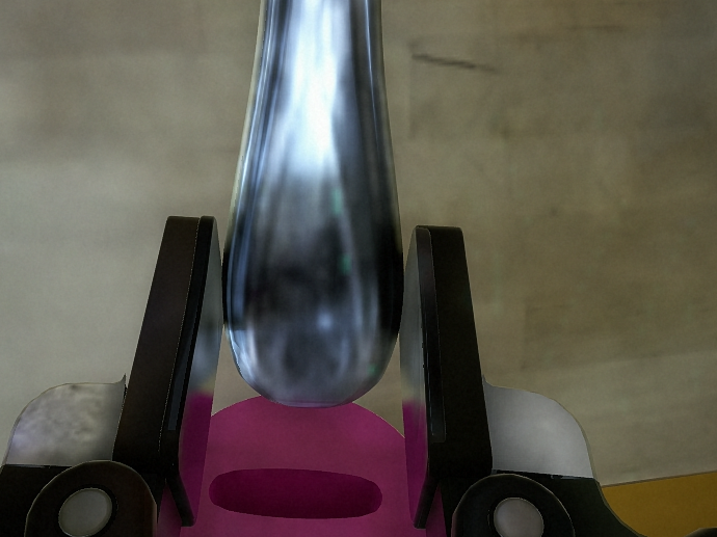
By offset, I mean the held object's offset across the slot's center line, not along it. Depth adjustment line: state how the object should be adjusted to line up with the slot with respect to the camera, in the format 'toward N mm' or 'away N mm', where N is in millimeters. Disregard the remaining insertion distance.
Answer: toward 2 mm
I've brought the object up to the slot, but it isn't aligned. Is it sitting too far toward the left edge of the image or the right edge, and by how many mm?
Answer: The right edge, 2 mm
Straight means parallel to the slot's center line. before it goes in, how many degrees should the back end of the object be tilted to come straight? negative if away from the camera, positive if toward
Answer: +9°
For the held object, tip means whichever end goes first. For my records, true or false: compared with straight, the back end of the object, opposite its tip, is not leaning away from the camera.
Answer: False
